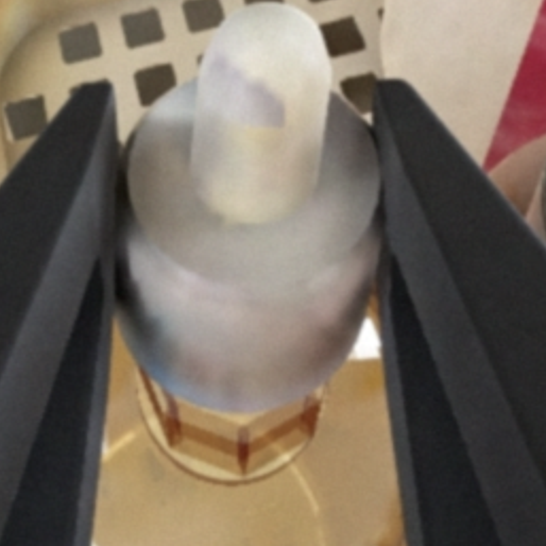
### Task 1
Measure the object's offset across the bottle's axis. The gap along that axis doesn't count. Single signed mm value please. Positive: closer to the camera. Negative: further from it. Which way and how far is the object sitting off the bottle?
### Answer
-3.1
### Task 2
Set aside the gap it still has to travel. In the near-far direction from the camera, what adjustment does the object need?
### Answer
Move it nearer the camera.
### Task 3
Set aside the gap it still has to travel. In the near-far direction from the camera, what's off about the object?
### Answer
It's too far from the camera.
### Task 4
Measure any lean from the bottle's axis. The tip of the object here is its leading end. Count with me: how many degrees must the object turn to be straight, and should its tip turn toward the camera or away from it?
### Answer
11 degrees, away from the camera.
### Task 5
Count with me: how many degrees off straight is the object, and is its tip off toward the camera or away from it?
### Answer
11 degrees, toward the camera.
